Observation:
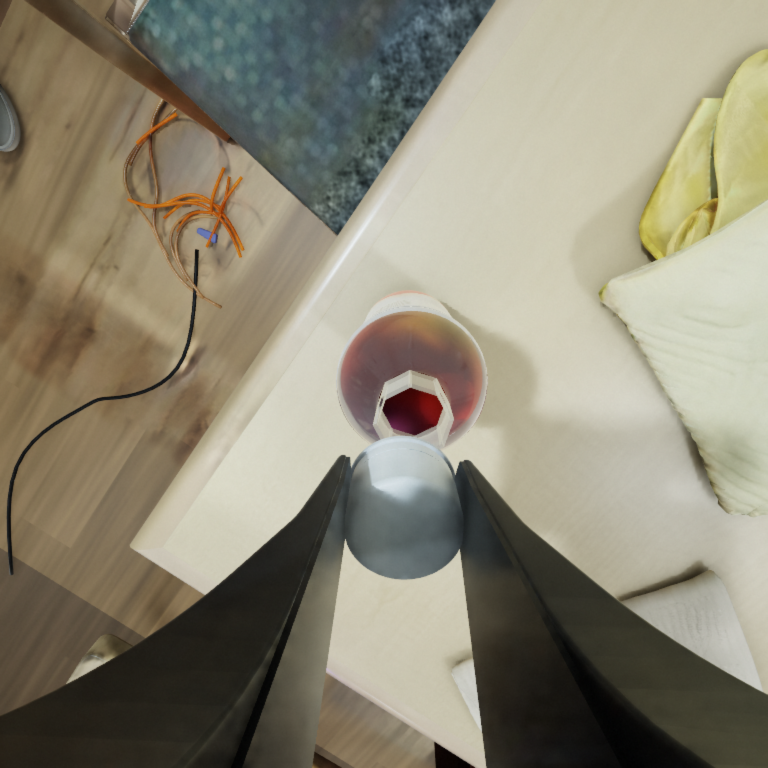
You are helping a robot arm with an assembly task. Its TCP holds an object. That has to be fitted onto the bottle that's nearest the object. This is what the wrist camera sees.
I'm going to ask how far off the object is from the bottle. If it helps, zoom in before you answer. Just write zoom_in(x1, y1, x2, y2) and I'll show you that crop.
zoom_in(260, 280, 510, 530)
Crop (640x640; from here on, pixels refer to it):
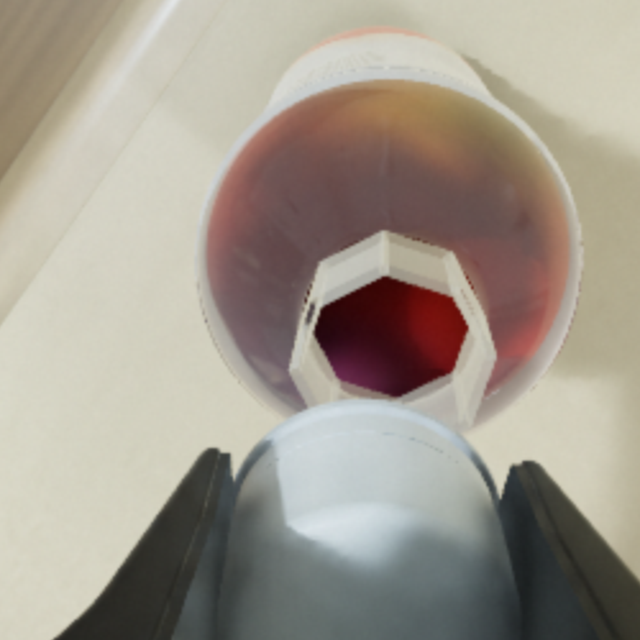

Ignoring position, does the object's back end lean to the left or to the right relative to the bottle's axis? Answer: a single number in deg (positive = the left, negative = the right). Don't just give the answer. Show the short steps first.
Leading end at [363, 522]
20 mm back along its center line: [365, 626]
If it were straight, that would be at [361, 608]
The difference has a component of 4.6 px to the right
At about 9.98 px/mm, that's 4.6 / 9.98 = 0.5 mm
Its back end leans asin(0.5 / 20) = 1° that way, so its leading end points to the left
Answer: -1

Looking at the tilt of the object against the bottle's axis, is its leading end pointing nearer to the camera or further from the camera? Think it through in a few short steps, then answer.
Leading end at [363, 522]
20 mm back along its center line: [365, 626]
If it were straight, that would be at [361, 608]
The difference has a component of 18.3 px further from the camera
At about 9.05 px/mm, that's 18.3 / 9.05 = 2.0 mm
Its back end leans asin(2.0 / 20) = 6° that way, so its leading end points nearer to the camera
Answer: Nearer

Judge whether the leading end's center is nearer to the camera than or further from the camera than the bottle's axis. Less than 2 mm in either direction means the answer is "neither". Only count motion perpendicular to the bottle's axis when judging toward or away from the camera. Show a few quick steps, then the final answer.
Leading end at [363, 522], bottle at [391, 363]
Gap along the axis ≈ 16.0 mm
Pushed straight on, it lands at [364, 468]
Its miss has a component of 105.0 px further from the camera
Scale that way ≈ 7.45 px/mm
Offset = 105.0 / 7.45 = 14.1 mm
Answer: Further

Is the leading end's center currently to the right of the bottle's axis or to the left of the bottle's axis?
Left

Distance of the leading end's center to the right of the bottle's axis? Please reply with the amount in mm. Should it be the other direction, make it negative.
-3.4
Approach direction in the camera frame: [0.05, -0.23, 0.97]
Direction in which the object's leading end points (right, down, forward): [0.02, -0.33, 0.94]
